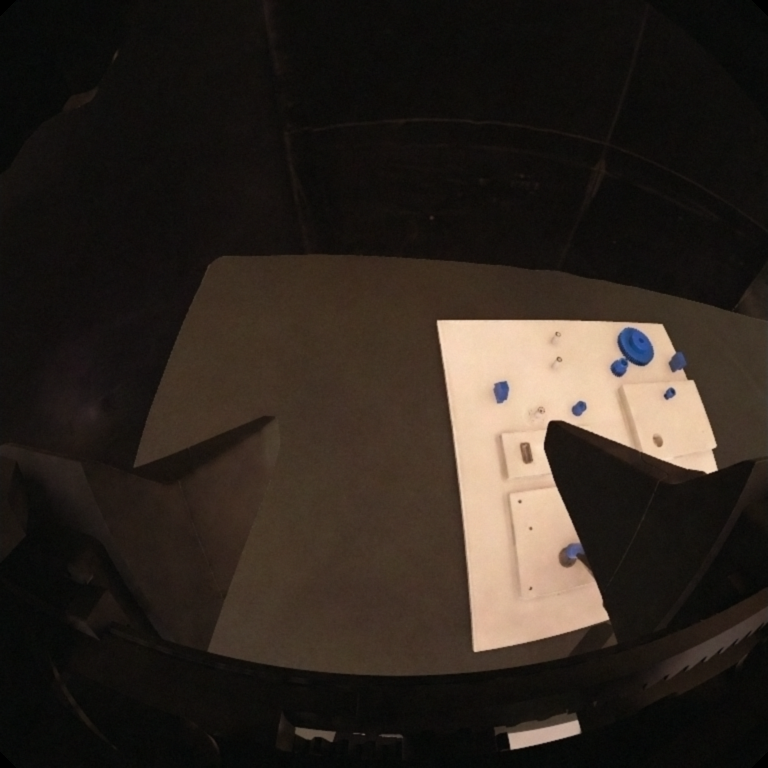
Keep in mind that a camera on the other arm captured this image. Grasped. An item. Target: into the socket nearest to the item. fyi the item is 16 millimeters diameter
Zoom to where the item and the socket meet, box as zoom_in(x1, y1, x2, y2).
zoom_in(500, 500, 600, 600)
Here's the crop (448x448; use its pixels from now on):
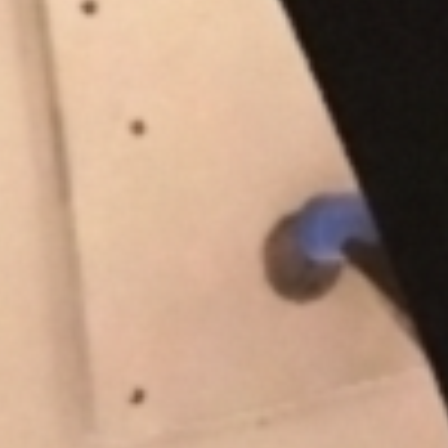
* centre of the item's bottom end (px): (325, 226)
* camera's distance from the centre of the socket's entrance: 40.1 cm
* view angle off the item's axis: 25°
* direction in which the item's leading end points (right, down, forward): [0.07, 0.42, 0.90]
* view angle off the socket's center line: 27°
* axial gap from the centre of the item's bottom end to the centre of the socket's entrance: 5.4 mm
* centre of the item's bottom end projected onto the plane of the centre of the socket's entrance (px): (314, 228)
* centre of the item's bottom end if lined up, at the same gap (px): (314, 255)
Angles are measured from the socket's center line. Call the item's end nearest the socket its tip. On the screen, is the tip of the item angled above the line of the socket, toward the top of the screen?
Yes
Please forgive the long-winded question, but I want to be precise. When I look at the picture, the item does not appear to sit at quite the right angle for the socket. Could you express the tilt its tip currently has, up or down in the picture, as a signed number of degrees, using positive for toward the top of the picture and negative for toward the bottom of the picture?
+4°
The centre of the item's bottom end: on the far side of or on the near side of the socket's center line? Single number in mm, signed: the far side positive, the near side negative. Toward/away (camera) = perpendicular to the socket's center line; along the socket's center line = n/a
3.6
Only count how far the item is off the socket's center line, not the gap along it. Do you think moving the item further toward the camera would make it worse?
No
